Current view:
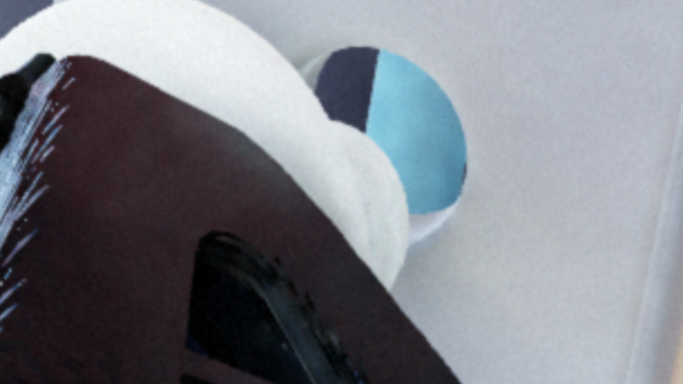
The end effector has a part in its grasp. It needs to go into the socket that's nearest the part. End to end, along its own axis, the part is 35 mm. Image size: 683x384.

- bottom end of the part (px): (336, 217)
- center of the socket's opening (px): (365, 150)
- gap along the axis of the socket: 5.8 mm
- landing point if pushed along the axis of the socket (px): (365, 193)
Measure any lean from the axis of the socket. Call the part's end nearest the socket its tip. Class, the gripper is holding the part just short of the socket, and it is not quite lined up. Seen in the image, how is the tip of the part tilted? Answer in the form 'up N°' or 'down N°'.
down 10°
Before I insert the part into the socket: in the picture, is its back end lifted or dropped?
Lifted
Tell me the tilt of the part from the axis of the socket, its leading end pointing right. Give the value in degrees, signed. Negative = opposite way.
11
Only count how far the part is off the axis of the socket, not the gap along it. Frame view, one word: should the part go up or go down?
up
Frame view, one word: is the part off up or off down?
down
